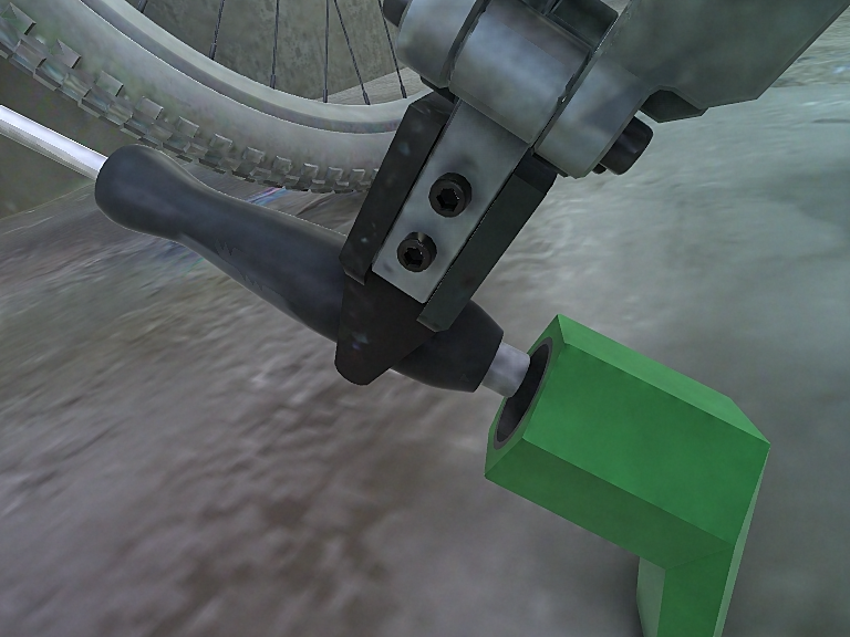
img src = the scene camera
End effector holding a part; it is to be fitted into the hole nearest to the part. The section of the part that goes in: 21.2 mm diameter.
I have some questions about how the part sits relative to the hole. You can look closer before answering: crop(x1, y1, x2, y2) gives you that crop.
crop(210, 137, 710, 637)
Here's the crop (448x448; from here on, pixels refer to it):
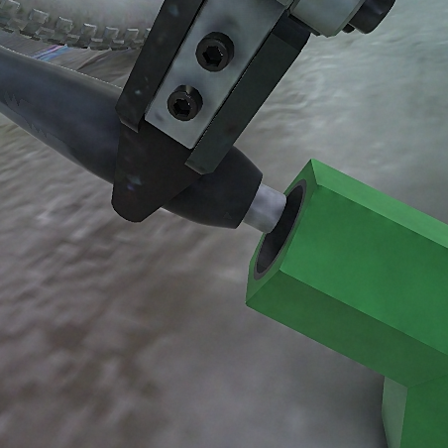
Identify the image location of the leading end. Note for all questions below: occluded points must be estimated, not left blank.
(277, 215)
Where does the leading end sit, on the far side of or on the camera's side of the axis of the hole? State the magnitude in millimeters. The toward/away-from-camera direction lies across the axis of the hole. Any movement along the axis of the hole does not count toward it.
Far side, 3.0 mm
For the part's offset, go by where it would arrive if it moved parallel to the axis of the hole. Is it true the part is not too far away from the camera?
No
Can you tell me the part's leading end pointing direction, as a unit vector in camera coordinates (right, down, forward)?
[0.90, 0.44, -0.03]
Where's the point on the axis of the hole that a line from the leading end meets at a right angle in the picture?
(274, 226)
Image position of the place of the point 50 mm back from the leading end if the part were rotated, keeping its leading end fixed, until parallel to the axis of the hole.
(90, 121)
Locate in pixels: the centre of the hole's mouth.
(278, 228)
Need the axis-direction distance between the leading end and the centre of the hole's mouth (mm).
1.2 mm
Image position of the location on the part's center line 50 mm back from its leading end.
(90, 122)
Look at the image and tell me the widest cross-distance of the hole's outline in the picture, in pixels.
97 px
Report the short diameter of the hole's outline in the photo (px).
20 px
